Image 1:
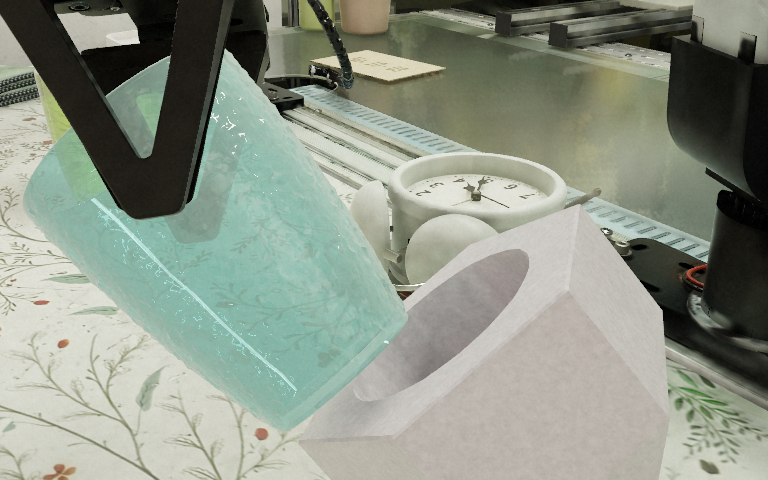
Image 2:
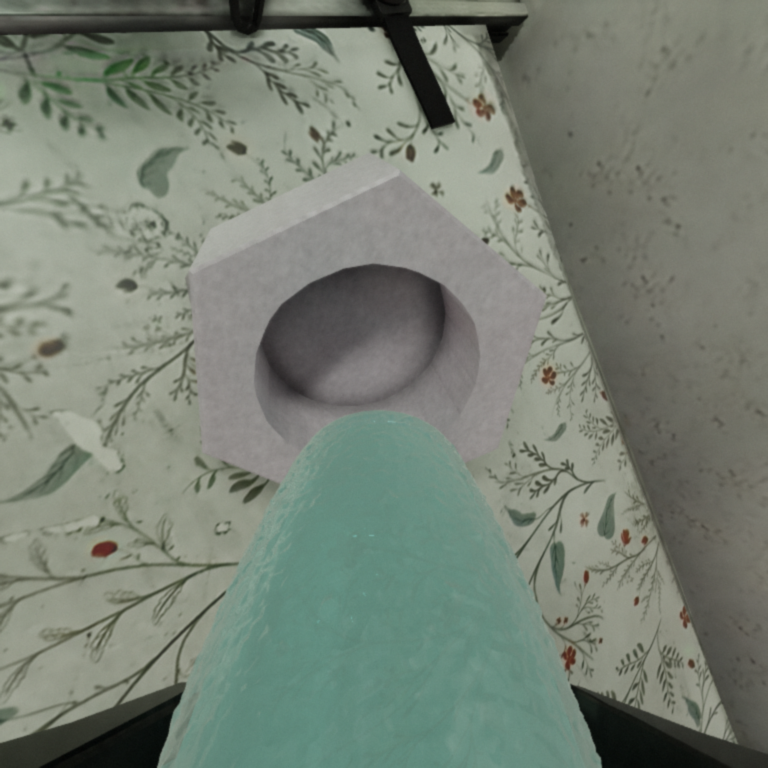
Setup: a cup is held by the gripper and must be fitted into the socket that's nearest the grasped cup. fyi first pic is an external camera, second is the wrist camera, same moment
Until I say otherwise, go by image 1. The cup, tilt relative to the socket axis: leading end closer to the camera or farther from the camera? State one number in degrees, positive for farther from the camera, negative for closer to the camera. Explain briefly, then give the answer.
If it were straight, the cup would be seen about 75° from end-on
It's seen about 85° from end-on
Its tail end leans 85 - 75 = 10° farther from the camera, so its leading end points closer to the camera
Answer: -10

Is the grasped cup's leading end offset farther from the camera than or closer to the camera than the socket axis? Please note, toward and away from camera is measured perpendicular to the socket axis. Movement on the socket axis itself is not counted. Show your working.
Image 1: leading end at [346, 374], socket at [439, 321]
Image 2: leading end at [378, 473], socket at [371, 376]
Let g be the gap along the axis, d the offset away from image 1's camera, and s the offset to the right in image 1
s ≈ -32.4 mm
In image 1 it looks 5.6 mm out along the axis: 0.96 g + 0.29 d + 0.02 s = 5.6
In image 2 it looks -7.8 mm across the axis (right is positive): -0.94 d + 0.35 s = -7.8
Solving: g = 7.6 mm, d = -3.8 mm
Answer: closer

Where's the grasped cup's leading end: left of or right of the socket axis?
left

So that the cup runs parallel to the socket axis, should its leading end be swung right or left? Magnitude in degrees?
1 deg left

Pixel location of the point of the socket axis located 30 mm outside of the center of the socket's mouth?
[379, 249]

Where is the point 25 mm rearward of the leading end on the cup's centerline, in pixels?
[292, 313]

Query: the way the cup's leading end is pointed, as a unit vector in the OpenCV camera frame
[0.67, 0.75, 0.00]

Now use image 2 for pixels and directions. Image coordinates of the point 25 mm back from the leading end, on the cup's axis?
[378, 534]

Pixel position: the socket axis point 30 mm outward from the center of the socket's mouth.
[391, 435]

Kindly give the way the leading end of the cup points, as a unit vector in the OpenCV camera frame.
[-0.01, -0.52, 0.85]

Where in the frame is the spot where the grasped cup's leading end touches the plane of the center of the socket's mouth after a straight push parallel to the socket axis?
[374, 458]

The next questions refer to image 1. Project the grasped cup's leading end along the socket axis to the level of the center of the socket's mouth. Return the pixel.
[362, 392]

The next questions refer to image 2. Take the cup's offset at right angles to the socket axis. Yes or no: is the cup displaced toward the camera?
No

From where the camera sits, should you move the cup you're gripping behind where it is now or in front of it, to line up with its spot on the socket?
In front
